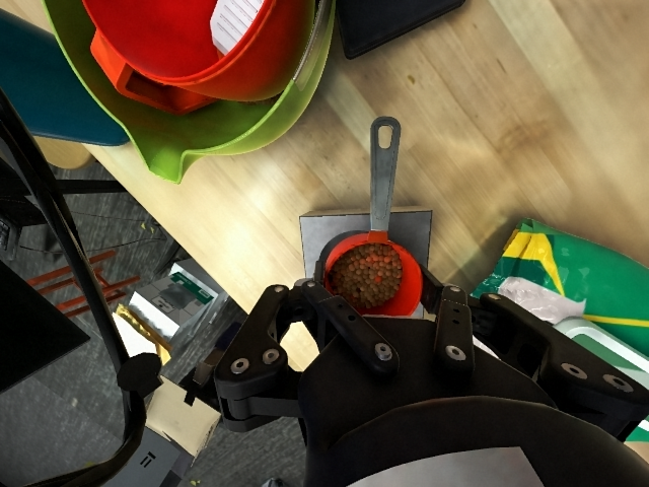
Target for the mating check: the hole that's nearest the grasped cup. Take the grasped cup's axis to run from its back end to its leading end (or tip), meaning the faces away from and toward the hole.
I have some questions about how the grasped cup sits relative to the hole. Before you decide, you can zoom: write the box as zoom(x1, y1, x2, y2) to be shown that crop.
zoom(290, 180, 450, 340)
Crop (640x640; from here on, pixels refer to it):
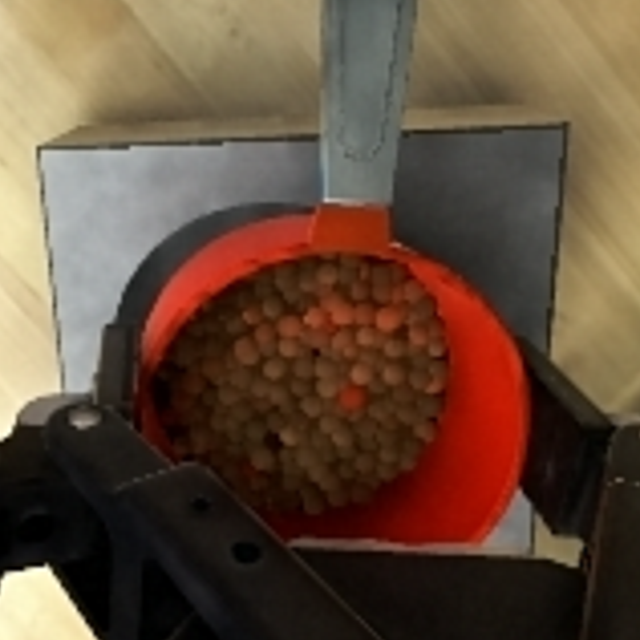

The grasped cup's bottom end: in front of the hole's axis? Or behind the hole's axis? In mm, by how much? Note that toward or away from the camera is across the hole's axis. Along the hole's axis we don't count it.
In front, 3 mm

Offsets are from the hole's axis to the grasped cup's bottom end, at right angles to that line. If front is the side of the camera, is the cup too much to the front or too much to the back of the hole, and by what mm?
Too much to the front, 3 mm.

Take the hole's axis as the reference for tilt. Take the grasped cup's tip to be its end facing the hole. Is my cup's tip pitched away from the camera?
Yes.

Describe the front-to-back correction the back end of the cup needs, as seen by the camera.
Leaning away from the camera

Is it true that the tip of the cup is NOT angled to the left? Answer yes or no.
no

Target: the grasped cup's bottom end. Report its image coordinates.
x=296, y=371

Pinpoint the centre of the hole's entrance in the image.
x=270, y=360

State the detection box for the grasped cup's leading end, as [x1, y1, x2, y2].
[139, 215, 456, 514]

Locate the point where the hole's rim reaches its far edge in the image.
x=268, y=501

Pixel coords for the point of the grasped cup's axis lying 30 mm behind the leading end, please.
x=327, y=426

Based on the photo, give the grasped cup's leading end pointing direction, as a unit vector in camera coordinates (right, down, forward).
[0.01, -0.20, 0.98]

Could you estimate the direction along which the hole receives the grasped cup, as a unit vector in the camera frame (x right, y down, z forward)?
[0.19, -0.28, 0.94]

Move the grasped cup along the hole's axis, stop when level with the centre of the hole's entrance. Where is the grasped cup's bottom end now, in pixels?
x=296, y=351

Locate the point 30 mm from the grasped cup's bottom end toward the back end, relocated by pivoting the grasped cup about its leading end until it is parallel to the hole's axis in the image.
x=298, y=438
